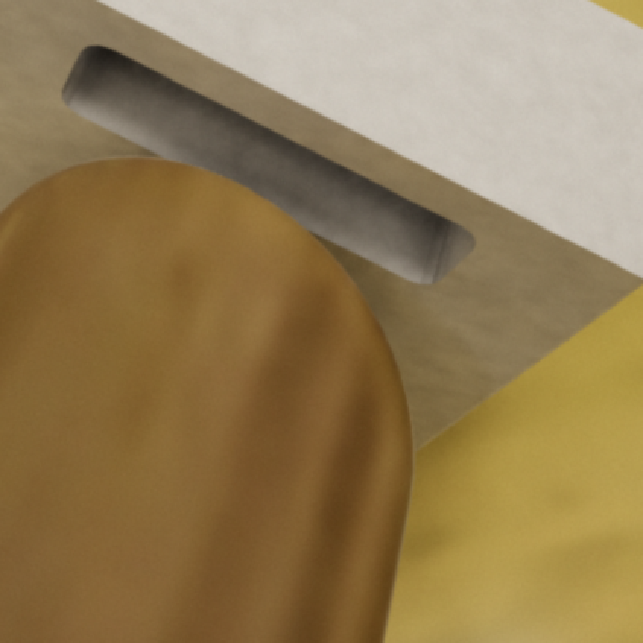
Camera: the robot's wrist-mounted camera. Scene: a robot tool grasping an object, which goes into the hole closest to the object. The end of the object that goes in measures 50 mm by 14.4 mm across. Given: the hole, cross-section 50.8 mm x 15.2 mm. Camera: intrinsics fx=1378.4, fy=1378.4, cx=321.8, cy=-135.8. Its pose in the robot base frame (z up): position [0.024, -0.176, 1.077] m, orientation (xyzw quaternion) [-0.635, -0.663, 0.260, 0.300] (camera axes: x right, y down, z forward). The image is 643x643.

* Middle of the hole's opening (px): (265, 169)
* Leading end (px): (243, 227)
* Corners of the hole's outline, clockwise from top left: (87, 36), (485, 238), (429, 290), (55, 103)
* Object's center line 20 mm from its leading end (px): (190, 360)
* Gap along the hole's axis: 6.9 mm
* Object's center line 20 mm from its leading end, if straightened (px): (181, 387)
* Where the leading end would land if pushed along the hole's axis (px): (262, 178)

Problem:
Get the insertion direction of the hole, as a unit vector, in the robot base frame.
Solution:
[-0.96, 0.27, 0.00]

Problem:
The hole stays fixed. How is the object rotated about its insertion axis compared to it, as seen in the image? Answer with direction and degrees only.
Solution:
clockwise 6 degrees

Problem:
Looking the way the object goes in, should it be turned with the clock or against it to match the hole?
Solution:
Against it

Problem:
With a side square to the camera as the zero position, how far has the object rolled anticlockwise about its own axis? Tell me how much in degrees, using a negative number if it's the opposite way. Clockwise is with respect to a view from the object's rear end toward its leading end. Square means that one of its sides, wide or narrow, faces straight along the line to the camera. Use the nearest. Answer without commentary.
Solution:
-15

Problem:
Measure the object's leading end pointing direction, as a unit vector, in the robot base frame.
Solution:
[-0.94, 0.23, -0.25]

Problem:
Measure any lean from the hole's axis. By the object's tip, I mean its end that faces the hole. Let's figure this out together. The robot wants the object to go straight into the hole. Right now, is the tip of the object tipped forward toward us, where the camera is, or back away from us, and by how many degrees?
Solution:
Back away from us, 14 degrees.

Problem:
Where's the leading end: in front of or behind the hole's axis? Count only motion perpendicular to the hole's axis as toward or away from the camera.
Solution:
Behind

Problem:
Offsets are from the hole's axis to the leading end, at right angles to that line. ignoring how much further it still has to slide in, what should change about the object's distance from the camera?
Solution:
make it closer

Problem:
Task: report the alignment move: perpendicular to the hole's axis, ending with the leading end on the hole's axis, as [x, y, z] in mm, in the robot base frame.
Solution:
[0.1, 0.3, 1.9]
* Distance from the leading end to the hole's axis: 1.9 mm
